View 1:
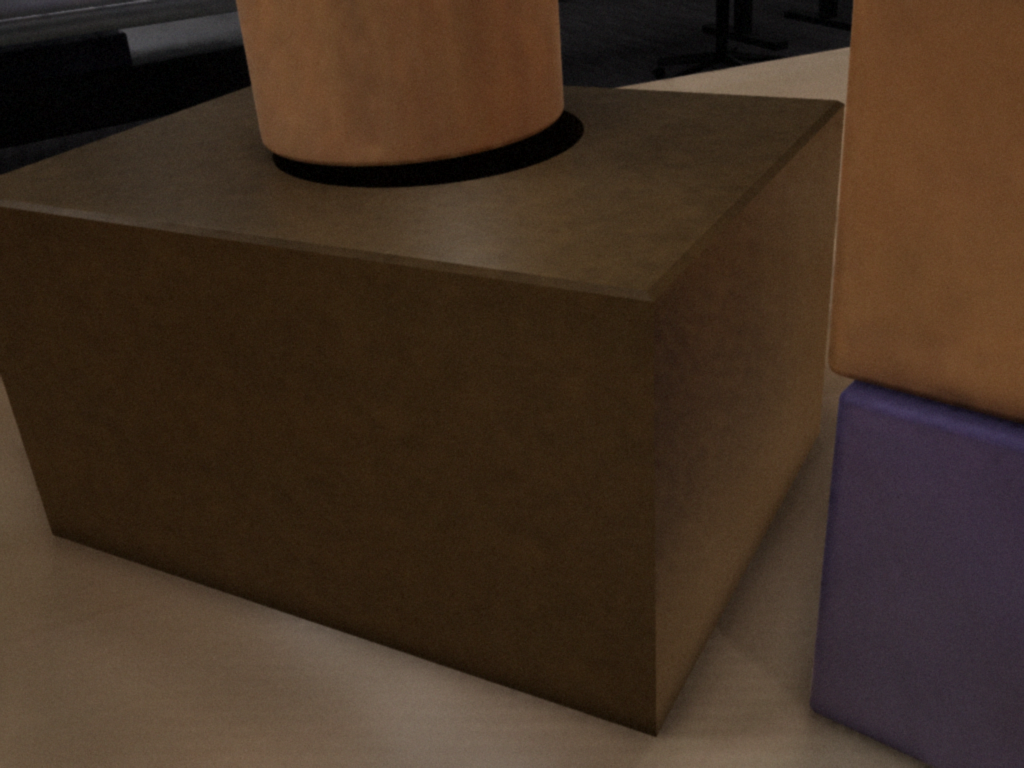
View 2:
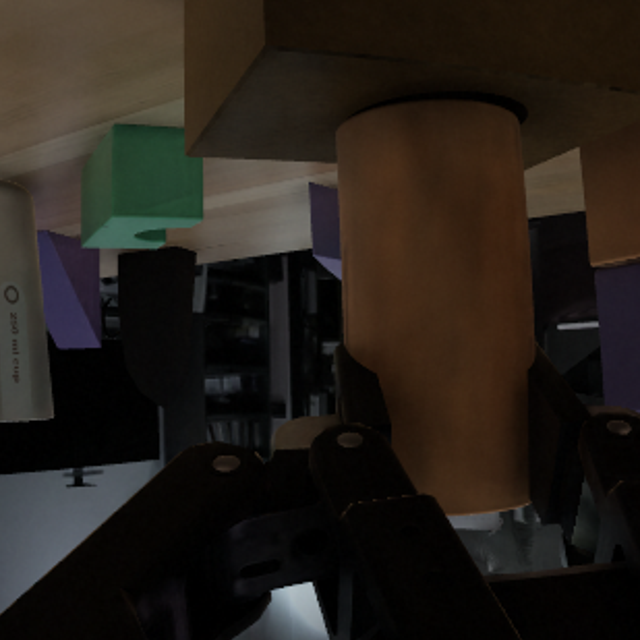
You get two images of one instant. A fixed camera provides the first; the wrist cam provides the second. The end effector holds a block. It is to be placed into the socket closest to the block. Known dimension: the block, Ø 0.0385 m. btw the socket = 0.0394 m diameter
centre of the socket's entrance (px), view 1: (429, 137)
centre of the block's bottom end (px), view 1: (414, 122)
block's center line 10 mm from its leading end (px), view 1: (404, 41)
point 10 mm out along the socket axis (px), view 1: (420, 56)
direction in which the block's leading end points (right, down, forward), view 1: [0.08, 0.88, 0.47]
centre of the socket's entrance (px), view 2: (435, 122)
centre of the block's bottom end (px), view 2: (427, 128)
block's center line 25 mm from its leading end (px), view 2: (434, 247)
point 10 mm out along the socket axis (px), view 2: (439, 169)
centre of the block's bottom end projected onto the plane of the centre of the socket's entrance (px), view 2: (426, 120)
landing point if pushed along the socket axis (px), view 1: (415, 134)
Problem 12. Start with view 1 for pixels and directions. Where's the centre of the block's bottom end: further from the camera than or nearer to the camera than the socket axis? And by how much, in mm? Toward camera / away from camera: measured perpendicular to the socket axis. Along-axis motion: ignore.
2.0 mm further
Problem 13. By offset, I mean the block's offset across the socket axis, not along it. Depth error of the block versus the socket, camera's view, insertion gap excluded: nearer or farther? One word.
farther
